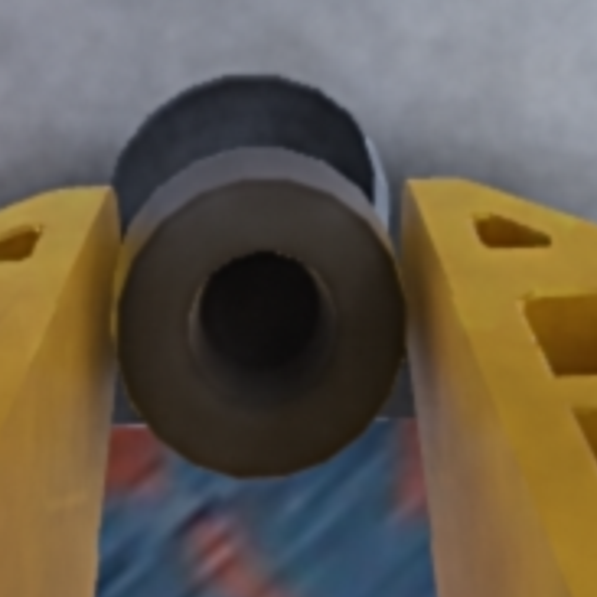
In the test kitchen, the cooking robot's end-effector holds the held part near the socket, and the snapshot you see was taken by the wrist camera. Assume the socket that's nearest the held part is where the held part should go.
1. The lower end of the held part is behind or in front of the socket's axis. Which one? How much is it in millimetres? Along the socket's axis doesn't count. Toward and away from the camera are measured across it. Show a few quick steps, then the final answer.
Leading end at (256, 289), socket at (249, 215)
Gap along the axis ≈ 3.0 mm
Pushed straight in, it lands at (254, 278)
Its miss has a component of 62.3 px away from the viewer
Scale that way ≈ 10.74 px/mm
Offset = 62.3 / 10.74 = 5.8 mm
So: behind, 5.8 mm
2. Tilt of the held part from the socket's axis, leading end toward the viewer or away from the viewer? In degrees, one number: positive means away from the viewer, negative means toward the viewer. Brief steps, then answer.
Leading end at (256, 289)
10 mm back along its center line: (261, 318)
If it were straight, that would be at (263, 329)
The difference has a component of 11.7 px toward the viewer
At about 12.19 px/mm, that's 11.7 / 12.19 = 1.0 mm
Its rear end leans asin(1.0 / 10) = 6° that way, so its leading end points away from the viewer
So: +6
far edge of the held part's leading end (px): (282, 433)
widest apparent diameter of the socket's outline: 288 px
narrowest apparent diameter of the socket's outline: 277 px
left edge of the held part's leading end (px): (113, 321)
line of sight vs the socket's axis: 15°
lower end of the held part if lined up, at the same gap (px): (250, 224)
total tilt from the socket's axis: 5°
